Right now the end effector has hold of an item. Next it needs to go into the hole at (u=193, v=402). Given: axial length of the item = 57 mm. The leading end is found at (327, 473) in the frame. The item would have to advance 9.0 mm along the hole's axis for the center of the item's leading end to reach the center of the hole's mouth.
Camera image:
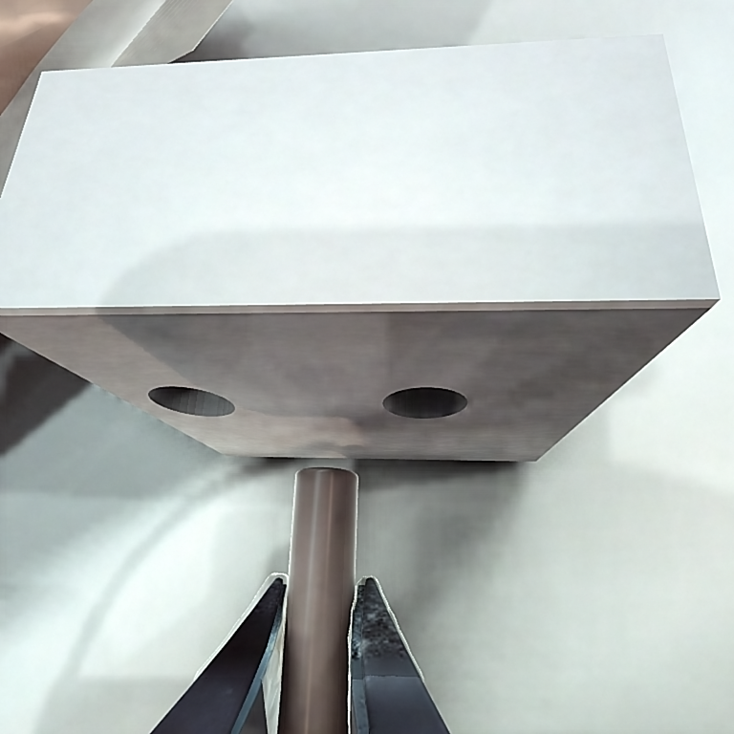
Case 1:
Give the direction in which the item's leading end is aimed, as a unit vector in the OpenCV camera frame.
[0.02, -0.94, 0.34]
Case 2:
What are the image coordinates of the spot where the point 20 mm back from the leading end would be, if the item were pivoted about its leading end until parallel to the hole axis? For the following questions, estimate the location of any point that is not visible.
(320, 585)
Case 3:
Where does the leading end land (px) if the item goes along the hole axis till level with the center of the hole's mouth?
(330, 428)
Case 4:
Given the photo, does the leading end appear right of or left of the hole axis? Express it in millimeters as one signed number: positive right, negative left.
25.3
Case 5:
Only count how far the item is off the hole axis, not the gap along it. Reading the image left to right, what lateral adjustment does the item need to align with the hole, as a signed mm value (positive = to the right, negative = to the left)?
-25.3 mm
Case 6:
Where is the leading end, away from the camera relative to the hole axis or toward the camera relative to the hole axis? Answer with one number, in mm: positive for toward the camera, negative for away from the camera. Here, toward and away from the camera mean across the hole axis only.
-10.5
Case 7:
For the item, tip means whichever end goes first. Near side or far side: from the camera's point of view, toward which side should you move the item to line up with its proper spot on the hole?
Near side
